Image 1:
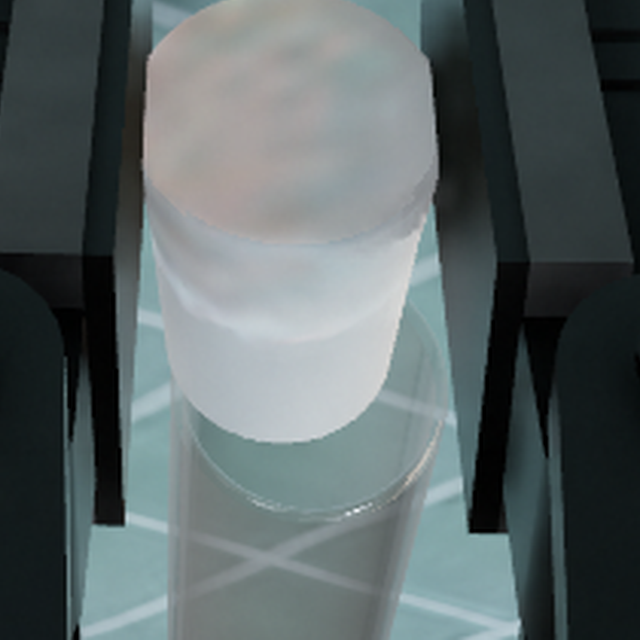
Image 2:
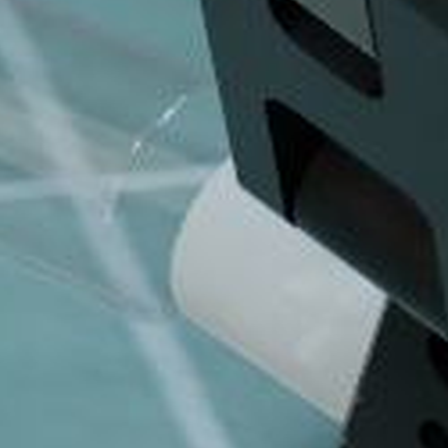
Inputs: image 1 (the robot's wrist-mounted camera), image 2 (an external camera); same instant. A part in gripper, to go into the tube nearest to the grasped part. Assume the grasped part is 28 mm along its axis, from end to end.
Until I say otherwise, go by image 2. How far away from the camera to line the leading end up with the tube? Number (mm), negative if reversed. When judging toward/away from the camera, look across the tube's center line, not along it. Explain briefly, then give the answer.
Image 2: leading end at (234, 222), tube at (193, 203)
Image 1: leading end at (278, 345), tube at (309, 382)
Let g be the gap along the axis, d the offset away from image 2's camera, and s the offset downward in image 2
s ≈ 0.1 mm
In image 2 it looks 3.4 mm out along the axis: 0.83 g + 0.55 d = 3.4
In image 1 it looks -2.5 mm across the axis (right is positive): -0.87 d + 0.49 s = -2.5
Solving: g = 2.2 mm, d = 2.9 mm
=> -2.9
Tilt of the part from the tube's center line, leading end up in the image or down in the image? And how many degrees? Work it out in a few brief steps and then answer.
Leading end at (234, 222)
10 mm back along its center line: (336, 282)
If it were straight, that would be at (337, 268)
The difference has a component of 13.0 px down in the image
At about 13.31 px/mm, that's 13.0 / 13.31 = 1.0 mm
Its back end leans asin(1.0 / 10) = 6° that way, so its leading end points up in the image
=> 6 deg up
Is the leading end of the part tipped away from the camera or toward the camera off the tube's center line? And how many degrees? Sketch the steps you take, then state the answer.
Leading end at (234, 222)
10 mm back along its center line: (336, 282)
If it were straight, that would be at (337, 268)
The difference has a component of 6.5 px away from the camera
At about 7.19 px/mm, that's 6.5 / 7.19 = 0.9 mm
Its back end leans asin(0.9 / 10) = 5° that way, so its leading end points toward the camera
=> 5 deg toward
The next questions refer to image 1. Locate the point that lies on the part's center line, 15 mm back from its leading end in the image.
(283, 226)
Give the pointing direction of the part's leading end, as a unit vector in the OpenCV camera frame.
[0.02, 0.70, 0.71]
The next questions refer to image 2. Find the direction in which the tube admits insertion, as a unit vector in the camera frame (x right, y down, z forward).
[-0.73, -0.35, 0.58]
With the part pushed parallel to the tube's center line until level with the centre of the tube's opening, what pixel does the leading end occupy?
(212, 213)
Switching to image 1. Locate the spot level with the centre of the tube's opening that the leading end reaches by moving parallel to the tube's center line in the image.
(276, 357)
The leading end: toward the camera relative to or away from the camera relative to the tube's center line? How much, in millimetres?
1.5 mm away
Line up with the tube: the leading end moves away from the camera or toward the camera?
toward
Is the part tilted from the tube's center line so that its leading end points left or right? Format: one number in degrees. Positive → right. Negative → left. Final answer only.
2
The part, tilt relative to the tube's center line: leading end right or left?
right
